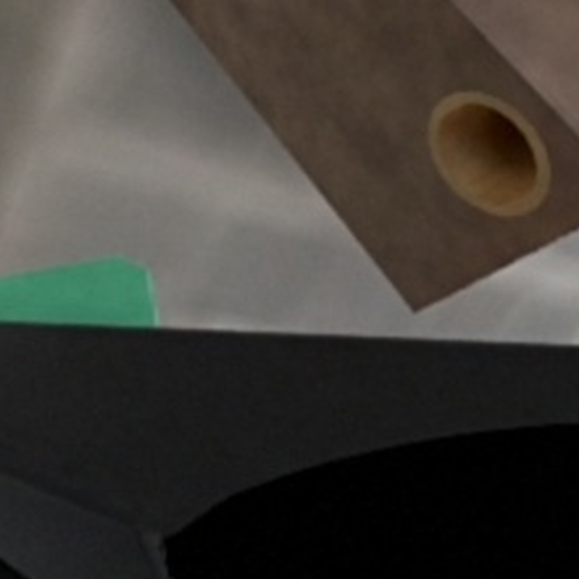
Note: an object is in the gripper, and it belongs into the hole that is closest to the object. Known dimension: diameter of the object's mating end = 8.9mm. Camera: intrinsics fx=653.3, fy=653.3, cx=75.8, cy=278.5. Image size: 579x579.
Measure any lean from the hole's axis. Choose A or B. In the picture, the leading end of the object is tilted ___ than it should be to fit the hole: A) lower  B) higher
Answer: A

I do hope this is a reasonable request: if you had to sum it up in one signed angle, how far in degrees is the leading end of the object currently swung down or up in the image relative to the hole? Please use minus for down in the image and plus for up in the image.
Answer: -21°

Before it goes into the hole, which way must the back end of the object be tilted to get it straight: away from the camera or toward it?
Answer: The back end must be tilted 16° toward the camera.

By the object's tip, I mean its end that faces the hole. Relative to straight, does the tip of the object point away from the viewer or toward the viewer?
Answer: toward

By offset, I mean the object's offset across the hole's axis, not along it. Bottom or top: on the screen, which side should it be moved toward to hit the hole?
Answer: bottom

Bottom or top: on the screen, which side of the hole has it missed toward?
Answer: top

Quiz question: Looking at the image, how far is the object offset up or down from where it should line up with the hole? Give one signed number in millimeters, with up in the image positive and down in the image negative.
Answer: +4.3 mm

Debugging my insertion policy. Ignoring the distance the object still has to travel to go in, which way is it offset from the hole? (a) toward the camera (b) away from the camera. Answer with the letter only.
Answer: b

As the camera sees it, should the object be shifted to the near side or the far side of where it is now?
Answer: the near side
